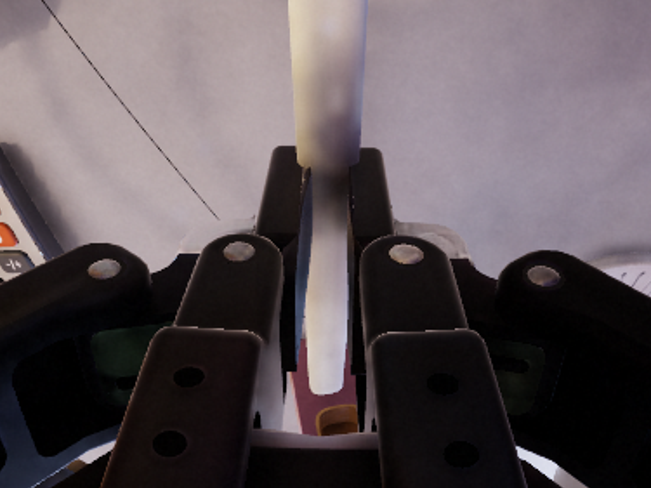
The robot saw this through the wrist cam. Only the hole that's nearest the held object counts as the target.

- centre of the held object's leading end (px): (325, 383)
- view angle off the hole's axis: 24.6°
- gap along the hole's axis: 28.5 mm
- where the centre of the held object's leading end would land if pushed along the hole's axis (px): (326, 417)
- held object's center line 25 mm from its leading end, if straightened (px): (324, 346)
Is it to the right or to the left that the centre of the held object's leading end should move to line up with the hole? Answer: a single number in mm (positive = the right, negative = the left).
5.6
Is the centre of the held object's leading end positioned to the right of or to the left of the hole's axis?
left
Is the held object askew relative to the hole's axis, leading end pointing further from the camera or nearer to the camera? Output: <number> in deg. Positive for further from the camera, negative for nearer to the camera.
6.8
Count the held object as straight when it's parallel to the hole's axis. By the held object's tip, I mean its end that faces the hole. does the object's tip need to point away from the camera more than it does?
no
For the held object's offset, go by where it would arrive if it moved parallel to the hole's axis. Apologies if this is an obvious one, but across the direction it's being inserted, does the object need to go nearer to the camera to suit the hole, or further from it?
nearer
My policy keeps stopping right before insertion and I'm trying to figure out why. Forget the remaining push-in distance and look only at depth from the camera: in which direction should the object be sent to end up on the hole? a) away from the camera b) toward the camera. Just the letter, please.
b
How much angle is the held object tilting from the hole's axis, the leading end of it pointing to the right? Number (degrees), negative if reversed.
-0.6
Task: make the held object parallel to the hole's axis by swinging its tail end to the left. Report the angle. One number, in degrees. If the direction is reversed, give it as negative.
0.6
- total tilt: 6.9°
